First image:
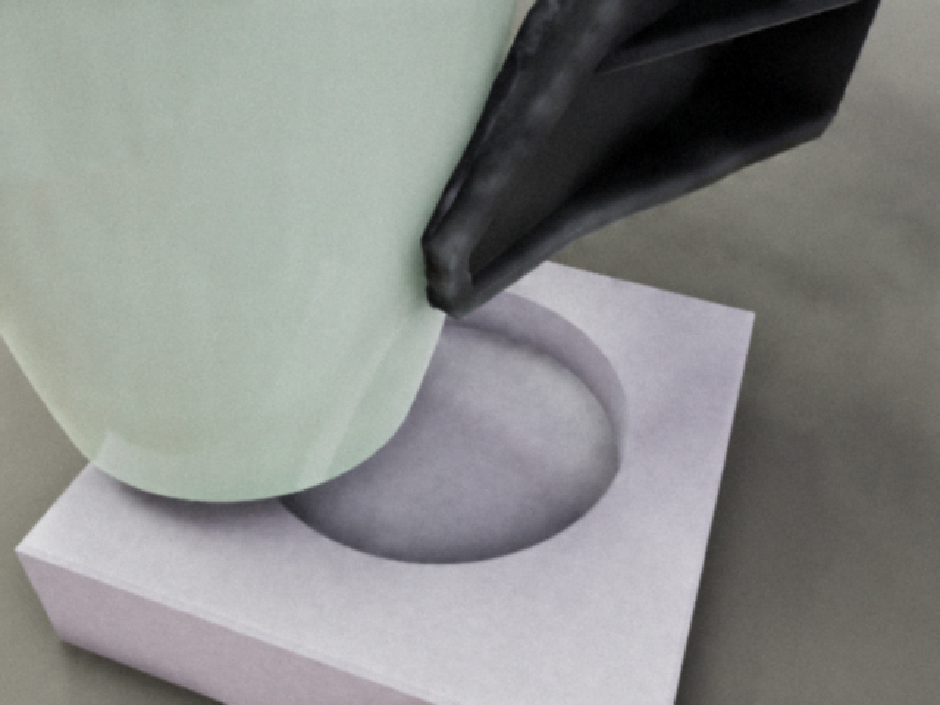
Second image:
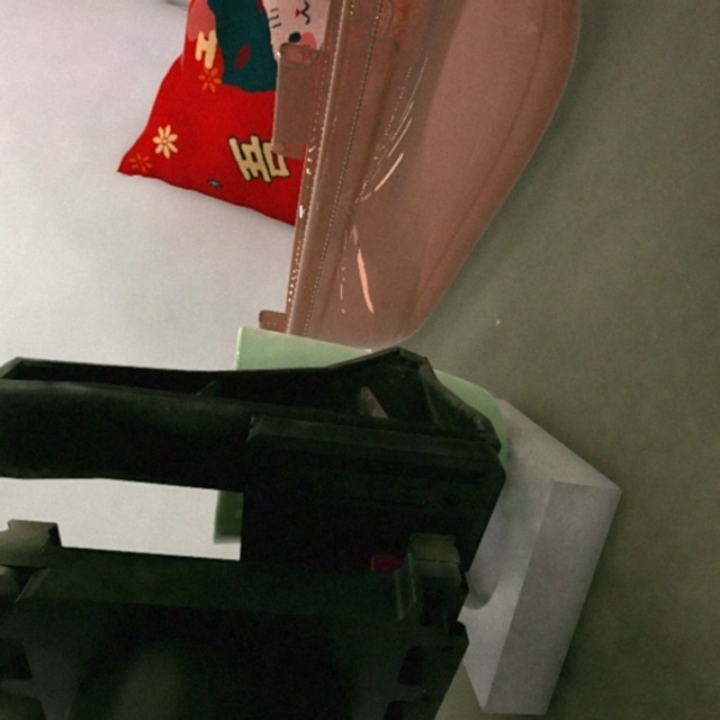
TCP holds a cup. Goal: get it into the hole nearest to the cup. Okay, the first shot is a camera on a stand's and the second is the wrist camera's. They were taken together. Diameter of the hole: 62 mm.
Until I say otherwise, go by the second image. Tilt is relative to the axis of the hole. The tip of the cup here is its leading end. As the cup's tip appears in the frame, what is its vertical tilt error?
Tip tilted up
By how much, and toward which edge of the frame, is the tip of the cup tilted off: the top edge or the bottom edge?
3° toward the top edge
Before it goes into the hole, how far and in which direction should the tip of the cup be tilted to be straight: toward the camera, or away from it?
4° toward the camera
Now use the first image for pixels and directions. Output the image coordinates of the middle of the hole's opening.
(439, 402)
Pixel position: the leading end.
(244, 377)
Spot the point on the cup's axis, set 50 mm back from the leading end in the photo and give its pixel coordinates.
(215, 81)
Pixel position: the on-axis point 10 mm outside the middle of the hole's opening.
(440, 358)
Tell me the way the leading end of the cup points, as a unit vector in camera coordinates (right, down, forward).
[-0.08, 0.77, 0.63]
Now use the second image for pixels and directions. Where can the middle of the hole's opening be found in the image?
(470, 527)
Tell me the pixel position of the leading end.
(473, 451)
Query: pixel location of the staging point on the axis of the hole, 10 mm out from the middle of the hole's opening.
(447, 525)
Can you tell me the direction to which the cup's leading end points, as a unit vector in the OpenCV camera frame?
[0.96, 0.13, 0.25]
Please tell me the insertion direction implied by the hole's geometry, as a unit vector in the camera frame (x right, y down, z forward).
[0.97, 0.16, 0.17]
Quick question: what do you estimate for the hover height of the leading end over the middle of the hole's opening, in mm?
3 mm
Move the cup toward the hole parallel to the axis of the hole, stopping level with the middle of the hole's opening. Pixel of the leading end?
(479, 452)
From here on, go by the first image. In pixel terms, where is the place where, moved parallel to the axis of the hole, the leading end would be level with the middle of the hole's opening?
(247, 390)
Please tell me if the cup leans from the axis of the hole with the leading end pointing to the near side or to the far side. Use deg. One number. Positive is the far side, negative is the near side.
-4
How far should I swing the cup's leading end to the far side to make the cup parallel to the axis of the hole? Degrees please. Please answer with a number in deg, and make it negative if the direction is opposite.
4
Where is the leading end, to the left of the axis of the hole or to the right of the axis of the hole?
left
